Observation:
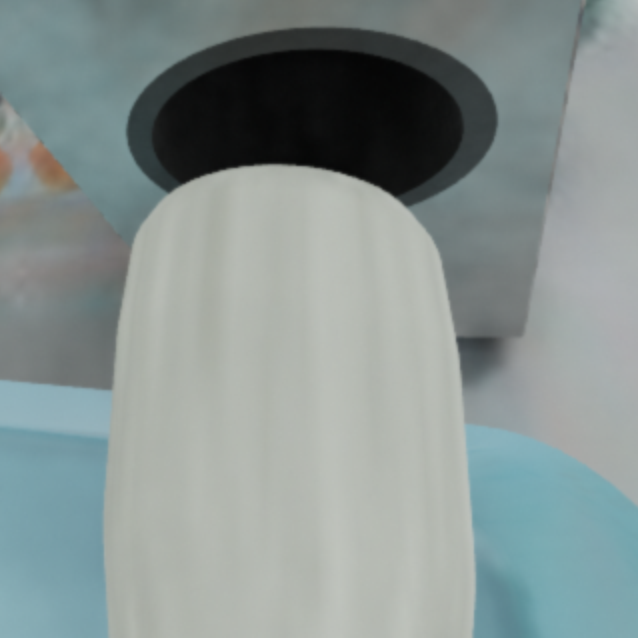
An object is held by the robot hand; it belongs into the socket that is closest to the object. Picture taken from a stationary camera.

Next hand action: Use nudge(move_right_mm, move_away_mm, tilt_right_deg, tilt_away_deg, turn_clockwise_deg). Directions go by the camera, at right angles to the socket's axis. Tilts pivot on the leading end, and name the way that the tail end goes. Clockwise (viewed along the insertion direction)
nudge(2.4, -0.8, 1, 3, 0)
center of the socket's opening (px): (297, 145)
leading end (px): (276, 232)
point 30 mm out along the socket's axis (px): (306, 417)
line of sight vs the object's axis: 60°
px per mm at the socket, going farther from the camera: 4.8
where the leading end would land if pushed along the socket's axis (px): (275, 149)
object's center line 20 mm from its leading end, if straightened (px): (279, 424)
